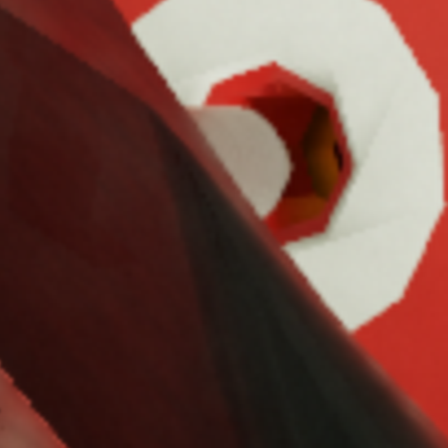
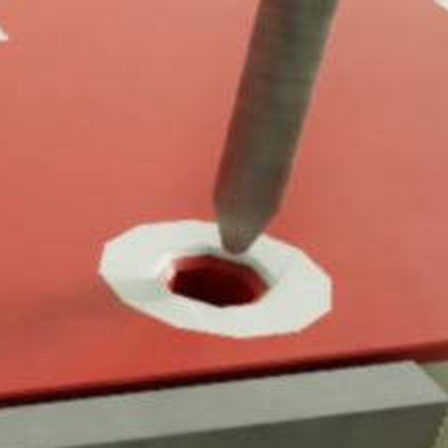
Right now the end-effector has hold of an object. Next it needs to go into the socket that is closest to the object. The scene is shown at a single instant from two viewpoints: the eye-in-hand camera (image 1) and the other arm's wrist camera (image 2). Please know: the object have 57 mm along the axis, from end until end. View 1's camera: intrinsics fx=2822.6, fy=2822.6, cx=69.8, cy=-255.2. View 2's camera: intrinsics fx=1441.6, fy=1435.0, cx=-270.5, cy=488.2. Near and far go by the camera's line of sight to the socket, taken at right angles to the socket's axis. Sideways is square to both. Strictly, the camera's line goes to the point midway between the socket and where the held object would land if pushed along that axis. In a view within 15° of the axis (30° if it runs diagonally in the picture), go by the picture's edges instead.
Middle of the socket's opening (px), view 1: [262, 156]
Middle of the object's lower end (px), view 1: [273, 165]
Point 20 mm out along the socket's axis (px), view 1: [71, 170]
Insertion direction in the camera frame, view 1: [0.50, 0.09, 0.86]
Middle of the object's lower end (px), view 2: [233, 251]
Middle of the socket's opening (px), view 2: [214, 275]
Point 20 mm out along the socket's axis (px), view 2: [269, 61]
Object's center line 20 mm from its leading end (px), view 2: [291, 31]
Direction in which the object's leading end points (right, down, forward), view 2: [-0.02, 0.79, 0.61]
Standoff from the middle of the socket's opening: 2.1 mm
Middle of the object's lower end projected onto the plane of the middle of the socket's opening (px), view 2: [228, 271]
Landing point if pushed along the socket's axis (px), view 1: [290, 163]
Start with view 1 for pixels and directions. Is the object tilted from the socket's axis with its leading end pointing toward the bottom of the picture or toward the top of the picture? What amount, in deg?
Down, 1 deg
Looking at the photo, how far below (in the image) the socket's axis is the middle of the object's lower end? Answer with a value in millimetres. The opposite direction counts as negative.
0.5
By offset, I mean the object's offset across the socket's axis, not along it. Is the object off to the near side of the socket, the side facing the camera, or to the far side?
near
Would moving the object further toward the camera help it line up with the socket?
No
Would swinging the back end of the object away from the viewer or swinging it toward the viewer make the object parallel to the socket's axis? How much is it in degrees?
Away, 1 deg
